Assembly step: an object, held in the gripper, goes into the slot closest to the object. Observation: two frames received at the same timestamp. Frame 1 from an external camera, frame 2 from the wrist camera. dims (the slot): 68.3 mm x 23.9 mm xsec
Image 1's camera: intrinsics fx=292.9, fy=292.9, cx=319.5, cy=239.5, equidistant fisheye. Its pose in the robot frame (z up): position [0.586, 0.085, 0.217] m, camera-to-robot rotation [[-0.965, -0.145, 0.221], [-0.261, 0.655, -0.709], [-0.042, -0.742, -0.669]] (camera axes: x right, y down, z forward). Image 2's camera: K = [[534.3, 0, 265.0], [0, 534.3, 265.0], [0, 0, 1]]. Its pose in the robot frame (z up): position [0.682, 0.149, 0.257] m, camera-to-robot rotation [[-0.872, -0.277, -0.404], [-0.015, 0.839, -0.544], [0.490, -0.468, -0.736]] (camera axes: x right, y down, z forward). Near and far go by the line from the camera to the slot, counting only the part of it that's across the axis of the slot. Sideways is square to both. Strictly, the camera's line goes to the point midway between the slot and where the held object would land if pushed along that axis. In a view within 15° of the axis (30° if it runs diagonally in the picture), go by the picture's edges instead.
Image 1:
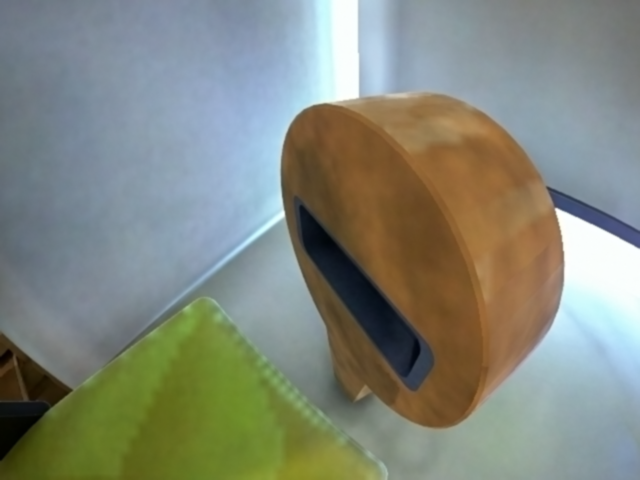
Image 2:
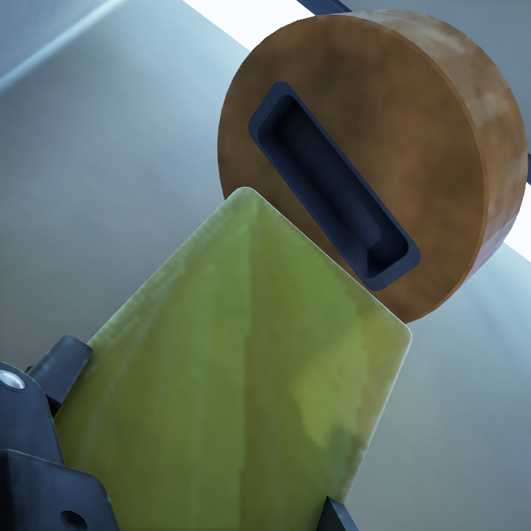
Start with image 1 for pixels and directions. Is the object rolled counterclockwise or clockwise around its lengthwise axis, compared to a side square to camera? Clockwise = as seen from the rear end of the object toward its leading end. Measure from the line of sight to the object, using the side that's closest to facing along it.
counterclockwise
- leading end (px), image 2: (314, 272)
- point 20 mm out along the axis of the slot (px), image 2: (292, 205)
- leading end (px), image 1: (288, 384)
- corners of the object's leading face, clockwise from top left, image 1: (208, 290), (394, 468), (381, 471), (229, 326)
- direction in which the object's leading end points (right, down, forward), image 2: [0.47, -0.61, 0.64]
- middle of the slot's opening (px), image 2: (328, 188)
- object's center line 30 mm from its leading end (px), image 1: (199, 455)
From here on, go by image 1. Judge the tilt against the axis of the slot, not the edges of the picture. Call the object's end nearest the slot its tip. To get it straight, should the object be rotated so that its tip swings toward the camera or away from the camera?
Toward the camera
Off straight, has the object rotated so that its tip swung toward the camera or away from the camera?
Away from the camera
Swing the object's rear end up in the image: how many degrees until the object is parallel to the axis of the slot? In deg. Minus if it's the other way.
16
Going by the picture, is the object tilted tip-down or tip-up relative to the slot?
tip-up
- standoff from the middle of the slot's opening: 30 mm
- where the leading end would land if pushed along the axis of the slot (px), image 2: (367, 238)
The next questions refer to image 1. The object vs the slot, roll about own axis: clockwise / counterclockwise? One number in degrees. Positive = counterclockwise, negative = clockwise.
-1
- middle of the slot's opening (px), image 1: (346, 282)
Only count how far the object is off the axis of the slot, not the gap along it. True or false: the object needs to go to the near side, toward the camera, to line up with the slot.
False
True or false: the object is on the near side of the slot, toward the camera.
True
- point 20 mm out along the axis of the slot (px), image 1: (289, 308)
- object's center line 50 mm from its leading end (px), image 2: (230, 399)
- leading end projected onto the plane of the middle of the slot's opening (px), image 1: (387, 333)
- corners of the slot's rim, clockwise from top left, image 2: (286, 88), (413, 249), (367, 282), (253, 135)
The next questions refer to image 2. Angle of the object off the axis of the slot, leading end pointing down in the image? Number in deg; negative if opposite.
-17
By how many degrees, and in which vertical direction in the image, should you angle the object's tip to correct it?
17° down
